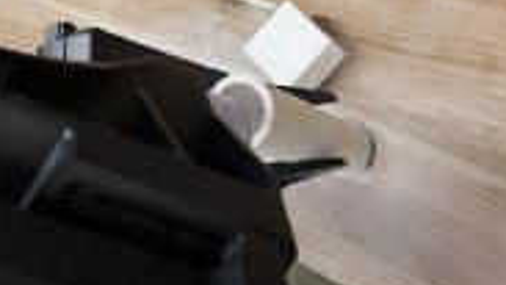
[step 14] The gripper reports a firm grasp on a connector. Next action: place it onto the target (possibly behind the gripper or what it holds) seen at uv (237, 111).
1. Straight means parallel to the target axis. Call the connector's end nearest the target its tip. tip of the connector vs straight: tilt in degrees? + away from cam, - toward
-26°

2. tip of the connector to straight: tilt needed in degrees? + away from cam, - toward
+26°

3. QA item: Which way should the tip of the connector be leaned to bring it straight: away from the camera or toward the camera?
The tip should be leaned 26° away from the camera.

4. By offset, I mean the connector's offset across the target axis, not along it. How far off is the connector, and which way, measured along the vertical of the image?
12.9 mm toward the bottom

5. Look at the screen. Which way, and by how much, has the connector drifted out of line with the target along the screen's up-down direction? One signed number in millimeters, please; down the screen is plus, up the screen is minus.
+12.9 mm
